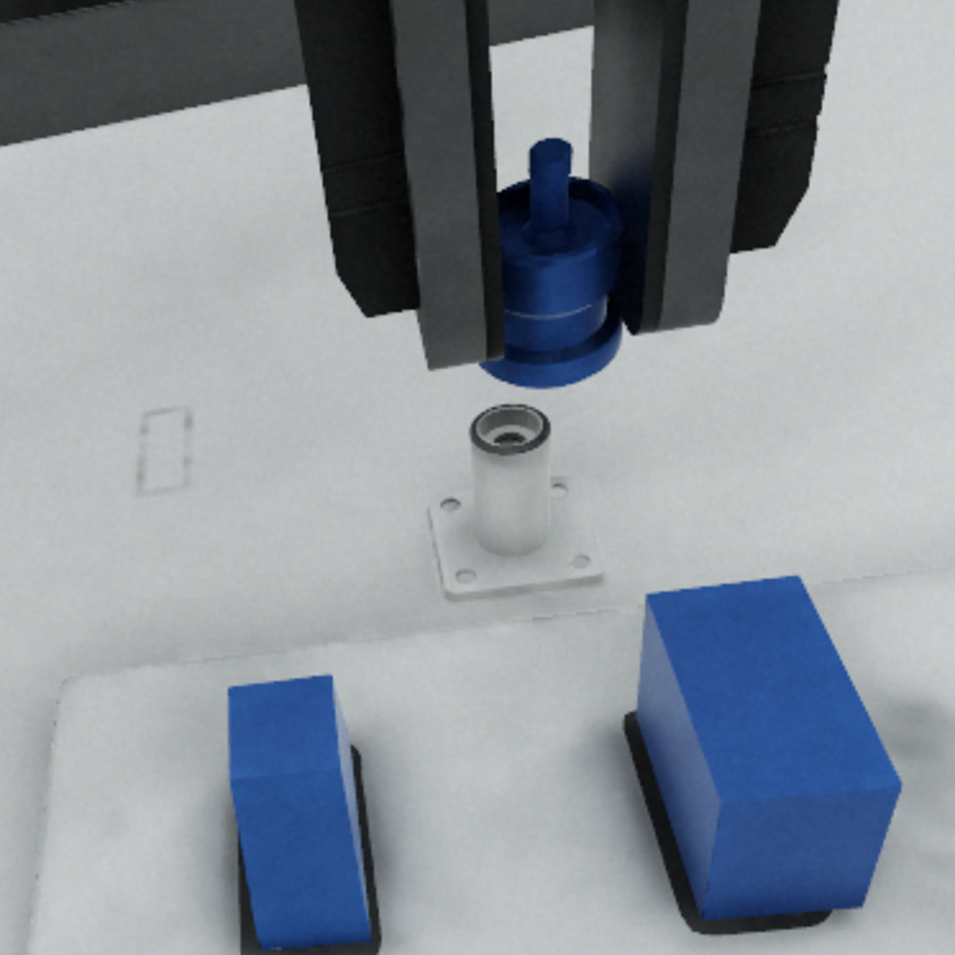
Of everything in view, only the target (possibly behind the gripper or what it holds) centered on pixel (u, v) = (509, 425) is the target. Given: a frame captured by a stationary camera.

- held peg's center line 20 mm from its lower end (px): [550, 168]
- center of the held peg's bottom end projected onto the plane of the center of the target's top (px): [545, 429]
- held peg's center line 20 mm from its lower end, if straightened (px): [544, 152]

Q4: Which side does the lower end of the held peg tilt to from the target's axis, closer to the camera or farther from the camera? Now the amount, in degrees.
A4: farther, 8 degrees
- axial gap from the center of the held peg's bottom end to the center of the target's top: 11.0 mm
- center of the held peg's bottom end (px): [545, 342]
